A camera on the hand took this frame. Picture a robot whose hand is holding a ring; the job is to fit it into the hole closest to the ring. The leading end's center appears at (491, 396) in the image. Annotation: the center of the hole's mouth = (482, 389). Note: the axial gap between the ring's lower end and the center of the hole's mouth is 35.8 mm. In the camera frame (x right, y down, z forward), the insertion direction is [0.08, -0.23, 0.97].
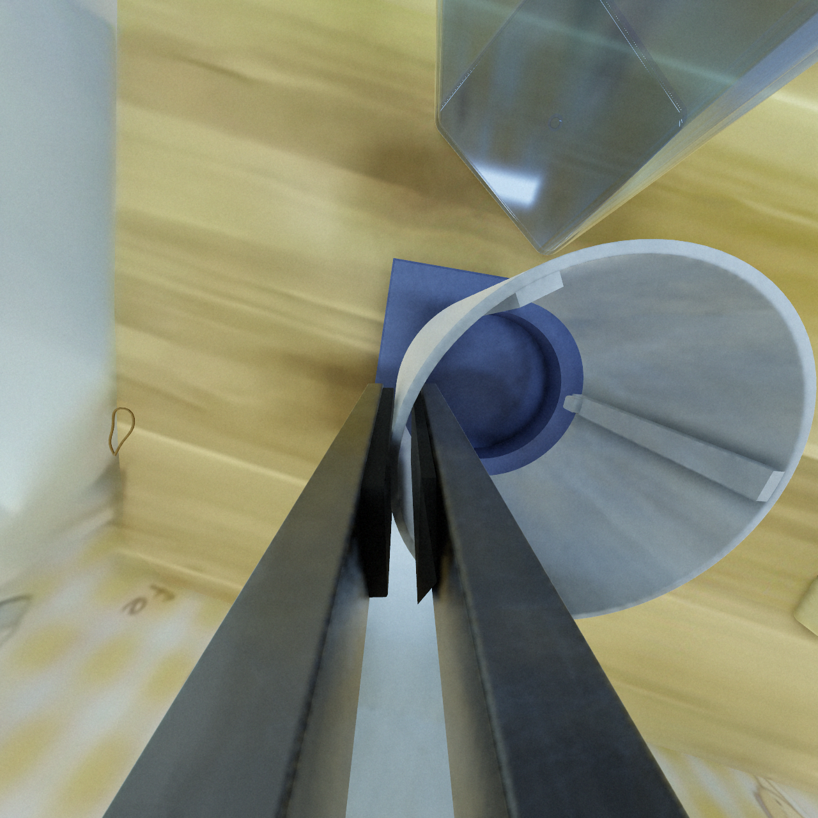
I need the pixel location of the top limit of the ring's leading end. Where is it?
(502, 291)
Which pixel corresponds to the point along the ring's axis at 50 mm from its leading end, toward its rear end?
(558, 449)
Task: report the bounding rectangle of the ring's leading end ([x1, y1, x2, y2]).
[395, 292, 588, 479]
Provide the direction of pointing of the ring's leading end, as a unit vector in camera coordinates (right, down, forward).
[-0.02, -0.31, 0.95]
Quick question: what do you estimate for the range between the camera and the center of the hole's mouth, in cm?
15.2 cm
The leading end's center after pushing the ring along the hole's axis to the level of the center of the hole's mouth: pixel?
(476, 384)
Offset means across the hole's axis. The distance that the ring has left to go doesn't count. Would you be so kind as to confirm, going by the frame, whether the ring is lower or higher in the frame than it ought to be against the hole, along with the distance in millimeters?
Higher, 2.7 mm
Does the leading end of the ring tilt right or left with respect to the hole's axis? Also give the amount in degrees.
Left, 5.8 degrees
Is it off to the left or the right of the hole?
left
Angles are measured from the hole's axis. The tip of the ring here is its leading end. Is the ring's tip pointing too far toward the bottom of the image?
No
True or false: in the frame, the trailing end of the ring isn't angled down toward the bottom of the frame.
False
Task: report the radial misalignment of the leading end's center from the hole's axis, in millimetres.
4.5 mm
